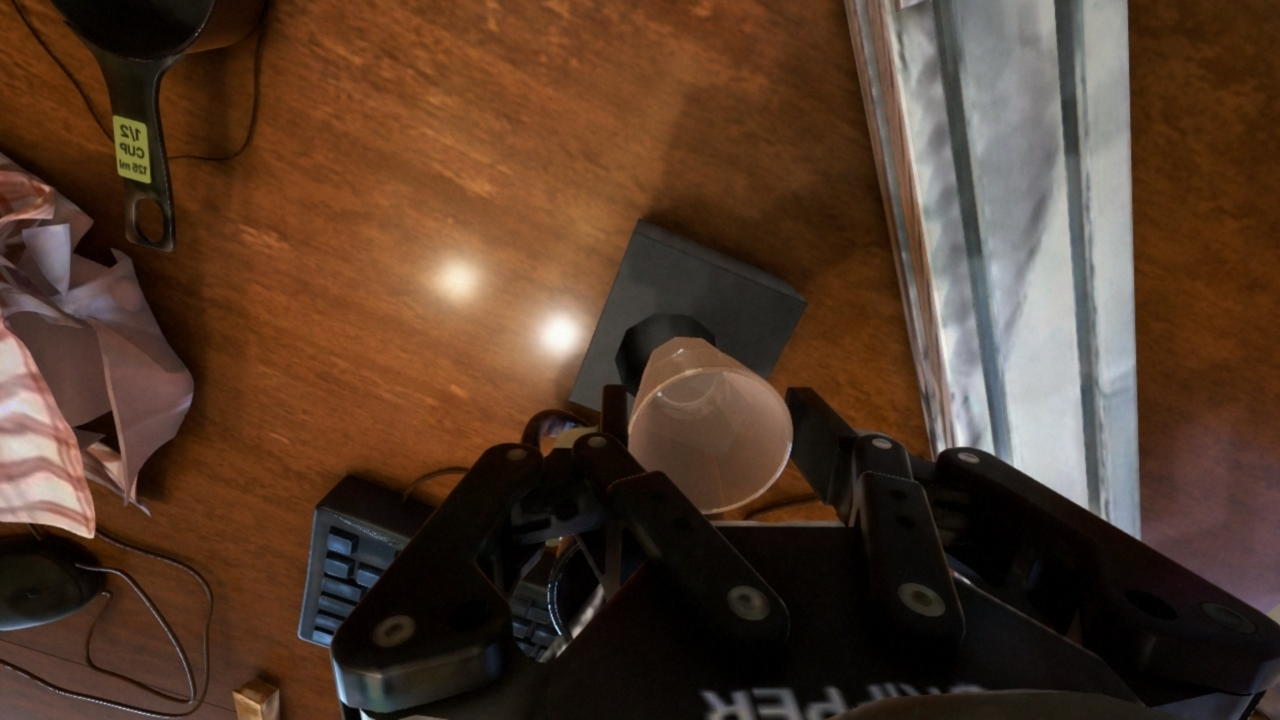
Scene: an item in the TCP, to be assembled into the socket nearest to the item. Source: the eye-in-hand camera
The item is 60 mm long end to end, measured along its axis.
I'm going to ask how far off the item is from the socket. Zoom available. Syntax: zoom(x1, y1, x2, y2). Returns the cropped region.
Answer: zoom(510, 210, 780, 480)
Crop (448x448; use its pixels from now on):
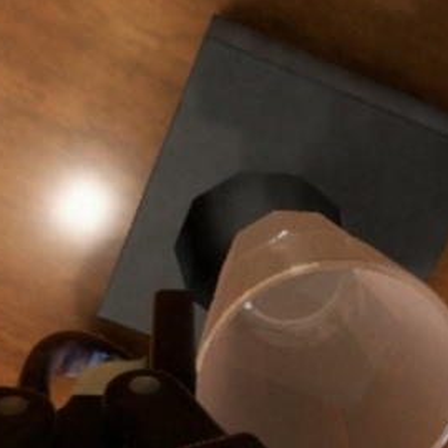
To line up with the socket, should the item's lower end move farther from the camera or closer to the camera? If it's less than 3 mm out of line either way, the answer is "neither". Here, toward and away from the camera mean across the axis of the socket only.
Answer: neither
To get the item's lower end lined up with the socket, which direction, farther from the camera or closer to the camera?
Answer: Closer
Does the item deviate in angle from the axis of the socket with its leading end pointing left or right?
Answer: Left
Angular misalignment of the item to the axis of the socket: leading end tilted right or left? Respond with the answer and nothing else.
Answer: Left
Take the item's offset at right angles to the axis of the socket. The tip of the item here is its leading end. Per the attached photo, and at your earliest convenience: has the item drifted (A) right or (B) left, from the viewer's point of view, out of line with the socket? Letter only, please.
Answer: A
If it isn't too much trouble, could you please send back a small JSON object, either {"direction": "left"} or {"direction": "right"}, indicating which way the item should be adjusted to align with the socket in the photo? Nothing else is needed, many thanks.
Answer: {"direction": "left"}
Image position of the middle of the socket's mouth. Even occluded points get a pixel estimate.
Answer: (262, 254)
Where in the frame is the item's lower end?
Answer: (289, 273)
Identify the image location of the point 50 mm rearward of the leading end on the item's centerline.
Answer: (323, 365)
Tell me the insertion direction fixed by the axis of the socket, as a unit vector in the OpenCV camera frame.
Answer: [0.04, -0.37, 0.93]
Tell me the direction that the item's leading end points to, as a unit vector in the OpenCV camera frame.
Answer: [-0.05, -0.35, 0.94]
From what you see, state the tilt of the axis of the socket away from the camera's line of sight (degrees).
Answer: 22°
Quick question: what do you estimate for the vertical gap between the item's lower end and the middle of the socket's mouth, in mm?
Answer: 8.7 mm
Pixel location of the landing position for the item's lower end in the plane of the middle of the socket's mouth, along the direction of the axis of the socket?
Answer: (288, 260)
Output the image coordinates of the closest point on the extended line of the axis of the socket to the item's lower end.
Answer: (263, 266)
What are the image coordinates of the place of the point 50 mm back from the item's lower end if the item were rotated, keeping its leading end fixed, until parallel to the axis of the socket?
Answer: (299, 369)
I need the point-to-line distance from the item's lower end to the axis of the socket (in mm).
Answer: 7.0 mm
